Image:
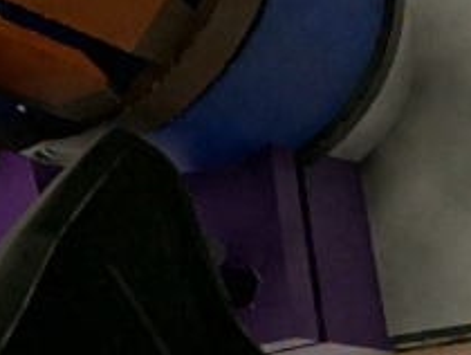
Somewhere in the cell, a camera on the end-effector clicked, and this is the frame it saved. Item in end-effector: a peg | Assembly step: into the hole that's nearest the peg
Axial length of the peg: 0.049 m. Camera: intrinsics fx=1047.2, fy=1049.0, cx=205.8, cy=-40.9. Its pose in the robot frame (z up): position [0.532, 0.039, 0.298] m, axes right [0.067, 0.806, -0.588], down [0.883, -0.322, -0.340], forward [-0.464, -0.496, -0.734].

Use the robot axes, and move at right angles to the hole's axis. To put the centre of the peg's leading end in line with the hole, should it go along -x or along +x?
+x
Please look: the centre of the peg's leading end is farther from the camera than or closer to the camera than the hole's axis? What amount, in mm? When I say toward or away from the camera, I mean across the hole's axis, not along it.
2.3 mm farther
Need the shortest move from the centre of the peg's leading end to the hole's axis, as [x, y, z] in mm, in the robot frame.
[4.6, 0.9, 0.0]
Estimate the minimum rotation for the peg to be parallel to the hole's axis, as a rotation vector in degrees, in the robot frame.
[-1, 0, 0]
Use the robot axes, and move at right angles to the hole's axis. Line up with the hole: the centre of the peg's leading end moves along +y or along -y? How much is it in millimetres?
0.9 mm +y
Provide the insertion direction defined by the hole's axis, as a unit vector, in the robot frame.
[0.00, 0.00, -1.00]
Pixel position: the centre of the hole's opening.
[235, 284]
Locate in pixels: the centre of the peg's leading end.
[219, 255]
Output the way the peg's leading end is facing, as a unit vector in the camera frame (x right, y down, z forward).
[0.60, 0.33, 0.73]
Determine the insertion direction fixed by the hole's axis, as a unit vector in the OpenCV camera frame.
[0.59, 0.34, 0.73]
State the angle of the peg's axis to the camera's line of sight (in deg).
36.8
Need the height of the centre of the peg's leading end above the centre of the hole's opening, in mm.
2.7
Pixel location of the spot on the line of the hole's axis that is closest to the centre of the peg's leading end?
[225, 282]
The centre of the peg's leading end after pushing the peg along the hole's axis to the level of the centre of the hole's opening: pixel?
[228, 257]
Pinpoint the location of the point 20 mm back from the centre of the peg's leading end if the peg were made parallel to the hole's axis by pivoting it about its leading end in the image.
[141, 237]
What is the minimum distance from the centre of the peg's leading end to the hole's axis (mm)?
4.7
